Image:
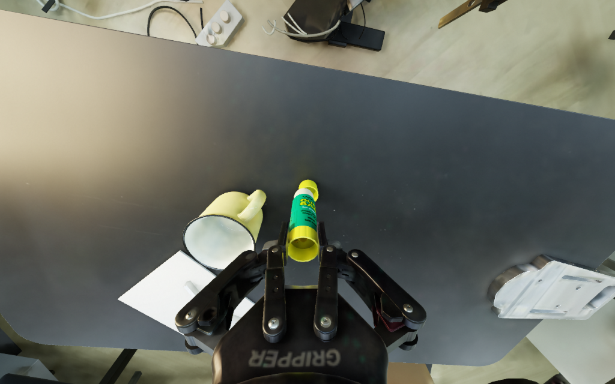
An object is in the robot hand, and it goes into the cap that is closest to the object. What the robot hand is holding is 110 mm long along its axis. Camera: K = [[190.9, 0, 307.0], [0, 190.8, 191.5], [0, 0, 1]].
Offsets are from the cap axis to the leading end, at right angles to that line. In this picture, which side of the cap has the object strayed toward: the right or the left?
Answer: It has strayed toward the left.
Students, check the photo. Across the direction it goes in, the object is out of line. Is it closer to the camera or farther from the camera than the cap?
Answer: Closer
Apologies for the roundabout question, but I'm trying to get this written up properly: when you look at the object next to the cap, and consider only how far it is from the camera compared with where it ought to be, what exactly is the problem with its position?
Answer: It's too close to the camera
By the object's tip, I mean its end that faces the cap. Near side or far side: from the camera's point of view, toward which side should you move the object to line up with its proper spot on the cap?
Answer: Far side
